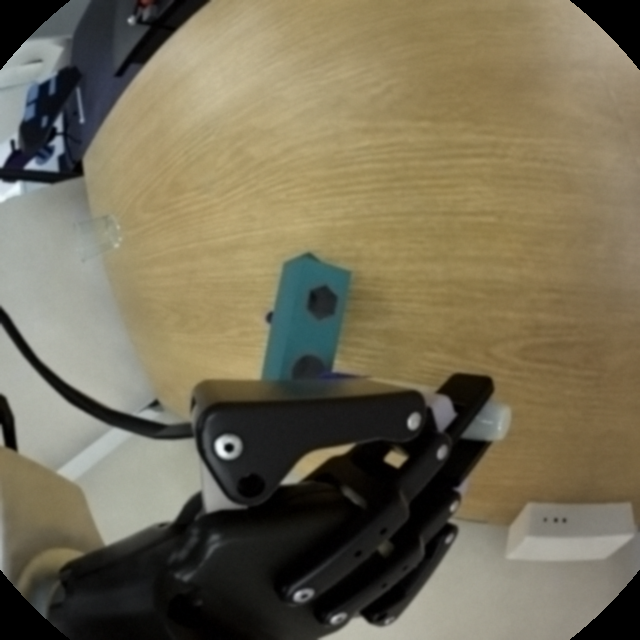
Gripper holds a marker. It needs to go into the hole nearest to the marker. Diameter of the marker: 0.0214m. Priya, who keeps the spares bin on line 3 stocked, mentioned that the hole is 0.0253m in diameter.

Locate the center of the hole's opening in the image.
[308, 372]

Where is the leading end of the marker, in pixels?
[324, 382]

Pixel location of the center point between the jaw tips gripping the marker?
[479, 400]

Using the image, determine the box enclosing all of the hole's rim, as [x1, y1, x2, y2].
[291, 354, 324, 389]

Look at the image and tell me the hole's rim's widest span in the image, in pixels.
36 px

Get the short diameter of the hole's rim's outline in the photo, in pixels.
32 px

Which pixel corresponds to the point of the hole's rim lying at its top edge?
[308, 354]

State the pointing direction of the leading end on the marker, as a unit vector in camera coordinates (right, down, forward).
[-0.54, 0.04, 0.84]

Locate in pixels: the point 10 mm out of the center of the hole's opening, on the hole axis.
[314, 376]

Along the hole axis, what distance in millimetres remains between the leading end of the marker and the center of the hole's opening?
2 mm

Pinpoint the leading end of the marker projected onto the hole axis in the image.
[309, 373]

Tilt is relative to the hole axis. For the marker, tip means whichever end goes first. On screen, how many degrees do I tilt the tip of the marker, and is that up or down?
6°, up

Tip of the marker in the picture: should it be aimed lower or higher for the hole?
higher

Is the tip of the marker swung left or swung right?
It's swung left.

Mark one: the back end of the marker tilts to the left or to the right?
right

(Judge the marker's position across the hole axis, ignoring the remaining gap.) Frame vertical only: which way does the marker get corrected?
Toward the top

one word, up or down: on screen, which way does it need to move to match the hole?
up
